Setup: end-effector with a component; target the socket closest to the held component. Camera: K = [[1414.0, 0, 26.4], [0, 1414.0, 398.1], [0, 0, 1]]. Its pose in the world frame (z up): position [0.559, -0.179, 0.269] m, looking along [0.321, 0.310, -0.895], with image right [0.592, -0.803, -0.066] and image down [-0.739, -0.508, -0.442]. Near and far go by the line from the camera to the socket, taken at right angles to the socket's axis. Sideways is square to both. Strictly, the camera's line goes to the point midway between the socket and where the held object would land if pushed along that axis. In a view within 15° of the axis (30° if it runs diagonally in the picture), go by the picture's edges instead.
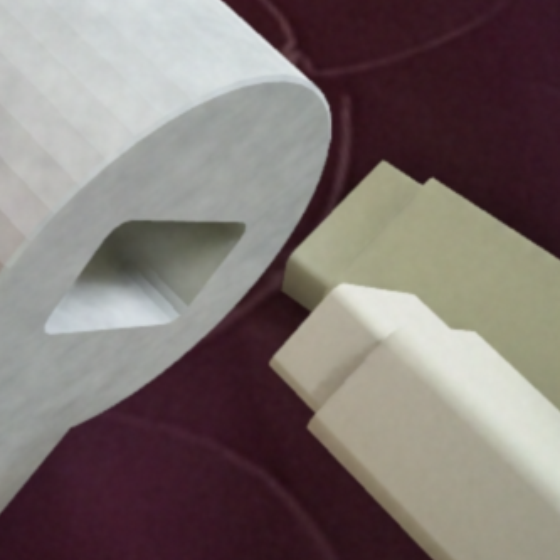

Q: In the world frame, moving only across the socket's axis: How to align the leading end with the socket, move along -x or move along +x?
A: -x
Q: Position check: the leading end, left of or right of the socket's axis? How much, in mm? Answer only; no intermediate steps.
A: right, 16 mm
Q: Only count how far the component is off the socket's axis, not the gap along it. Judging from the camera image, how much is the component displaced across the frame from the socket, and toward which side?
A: 16 mm toward the right
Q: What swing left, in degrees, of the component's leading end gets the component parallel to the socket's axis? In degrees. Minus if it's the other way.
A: 0
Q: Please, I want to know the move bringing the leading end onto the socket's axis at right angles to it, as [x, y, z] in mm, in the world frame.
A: [-14.3, 4.3, -5.9]
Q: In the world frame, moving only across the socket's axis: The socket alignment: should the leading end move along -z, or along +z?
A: -z
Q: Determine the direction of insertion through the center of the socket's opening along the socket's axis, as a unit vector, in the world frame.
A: [0.29, 0.96, 0.00]
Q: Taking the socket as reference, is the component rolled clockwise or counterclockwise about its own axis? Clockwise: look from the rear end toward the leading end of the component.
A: clockwise
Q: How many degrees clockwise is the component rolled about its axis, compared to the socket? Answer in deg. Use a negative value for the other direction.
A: 6
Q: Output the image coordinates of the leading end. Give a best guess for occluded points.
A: (345, 328)
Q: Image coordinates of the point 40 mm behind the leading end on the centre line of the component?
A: (538, 520)
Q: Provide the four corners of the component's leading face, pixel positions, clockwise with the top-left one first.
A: (338, 282), (418, 295), (351, 368), (264, 366)
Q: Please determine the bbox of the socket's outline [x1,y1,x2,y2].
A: [36, 219, 253, 335]
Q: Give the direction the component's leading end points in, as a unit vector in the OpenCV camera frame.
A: [-0.60, -0.70, 0.40]
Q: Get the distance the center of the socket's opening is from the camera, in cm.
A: 23.1 cm
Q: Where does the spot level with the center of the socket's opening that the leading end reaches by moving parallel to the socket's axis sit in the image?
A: (222, 206)
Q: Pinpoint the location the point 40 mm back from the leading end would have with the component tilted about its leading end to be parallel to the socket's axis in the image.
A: (539, 520)
